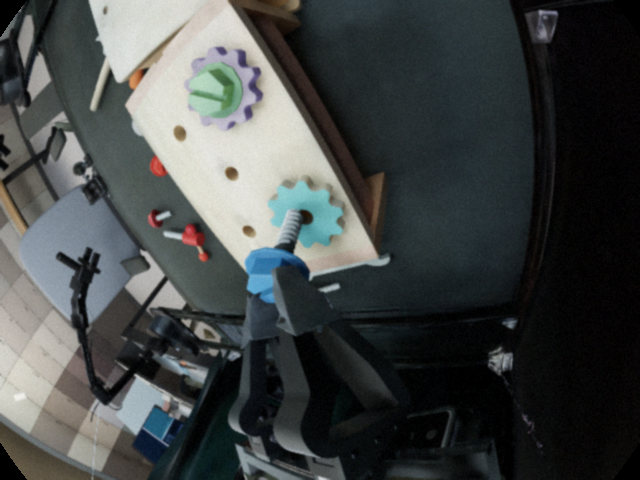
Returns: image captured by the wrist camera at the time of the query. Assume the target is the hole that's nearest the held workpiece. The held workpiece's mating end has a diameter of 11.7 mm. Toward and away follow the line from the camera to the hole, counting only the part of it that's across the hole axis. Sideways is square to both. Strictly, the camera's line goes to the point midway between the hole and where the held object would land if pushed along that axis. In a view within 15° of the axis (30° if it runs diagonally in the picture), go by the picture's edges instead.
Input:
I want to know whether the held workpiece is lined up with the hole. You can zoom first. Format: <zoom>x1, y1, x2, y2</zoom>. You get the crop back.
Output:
<zoom>250, 180, 350, 280</zoom>
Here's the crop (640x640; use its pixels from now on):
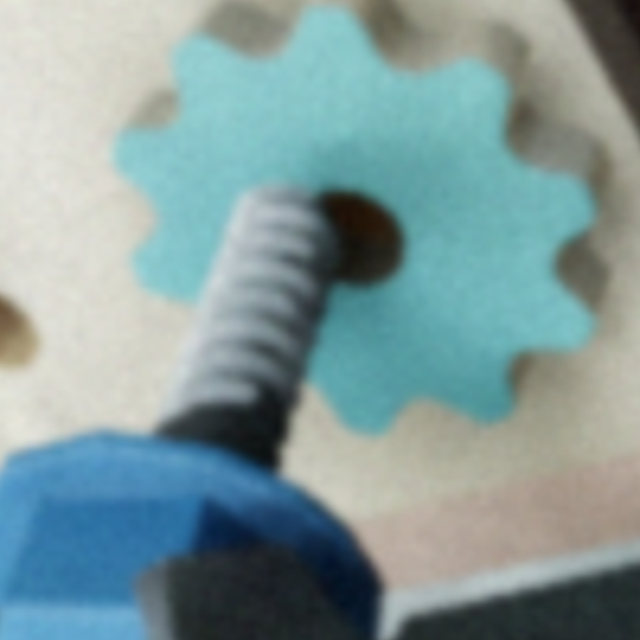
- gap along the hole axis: 4 mm
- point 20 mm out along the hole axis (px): (285, 359)

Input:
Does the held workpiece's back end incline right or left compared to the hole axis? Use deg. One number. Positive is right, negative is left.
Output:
7.8

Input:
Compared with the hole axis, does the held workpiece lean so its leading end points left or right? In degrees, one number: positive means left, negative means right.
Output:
7.8

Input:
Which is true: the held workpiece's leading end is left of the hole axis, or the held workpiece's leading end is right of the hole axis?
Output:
left
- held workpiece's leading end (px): (285, 222)
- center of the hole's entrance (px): (349, 239)
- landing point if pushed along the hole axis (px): (299, 198)
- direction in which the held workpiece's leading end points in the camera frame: [0.14, -0.70, 0.70]
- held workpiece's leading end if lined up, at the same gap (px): (336, 263)
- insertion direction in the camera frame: [0.26, -0.63, 0.74]
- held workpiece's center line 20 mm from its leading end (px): (238, 360)
